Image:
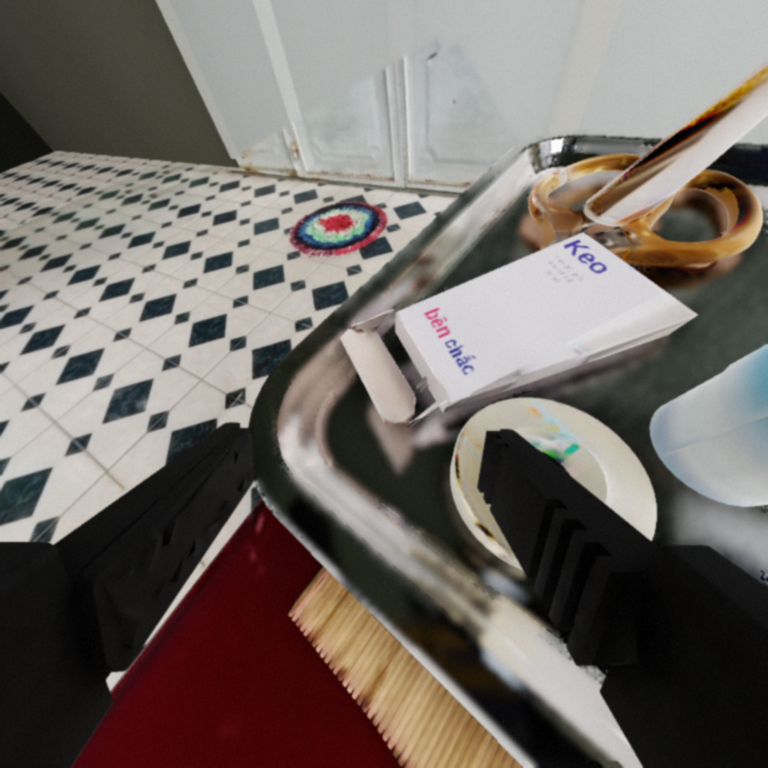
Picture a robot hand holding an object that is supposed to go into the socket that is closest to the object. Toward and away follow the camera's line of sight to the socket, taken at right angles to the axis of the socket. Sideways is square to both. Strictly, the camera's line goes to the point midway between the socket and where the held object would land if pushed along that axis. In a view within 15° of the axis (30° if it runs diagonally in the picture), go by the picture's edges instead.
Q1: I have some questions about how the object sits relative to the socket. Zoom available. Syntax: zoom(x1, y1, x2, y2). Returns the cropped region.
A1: zoom(338, 270, 768, 700)
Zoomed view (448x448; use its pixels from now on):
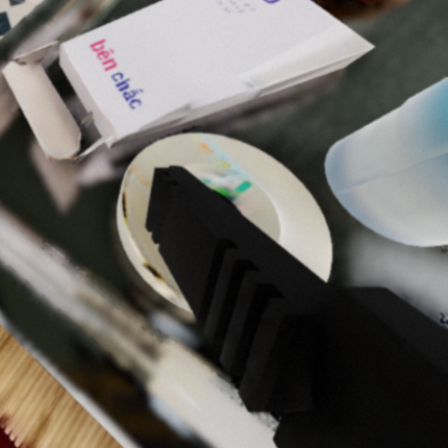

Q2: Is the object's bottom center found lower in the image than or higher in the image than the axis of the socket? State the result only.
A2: lower

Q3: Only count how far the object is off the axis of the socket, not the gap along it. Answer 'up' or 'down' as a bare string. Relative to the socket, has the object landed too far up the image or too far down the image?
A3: down

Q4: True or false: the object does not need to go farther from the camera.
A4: True

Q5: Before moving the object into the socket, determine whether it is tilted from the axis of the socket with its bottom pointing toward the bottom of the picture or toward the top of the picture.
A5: up

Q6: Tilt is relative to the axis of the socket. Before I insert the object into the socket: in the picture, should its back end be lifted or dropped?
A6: Lifted
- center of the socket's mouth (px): (217, 210)
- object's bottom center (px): (390, 185)
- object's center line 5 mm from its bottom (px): (417, 176)
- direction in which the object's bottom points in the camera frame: [0.08, 0.50, 0.86]
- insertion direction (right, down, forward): [0.13, 0.55, 0.83]
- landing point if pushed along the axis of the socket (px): (317, 215)
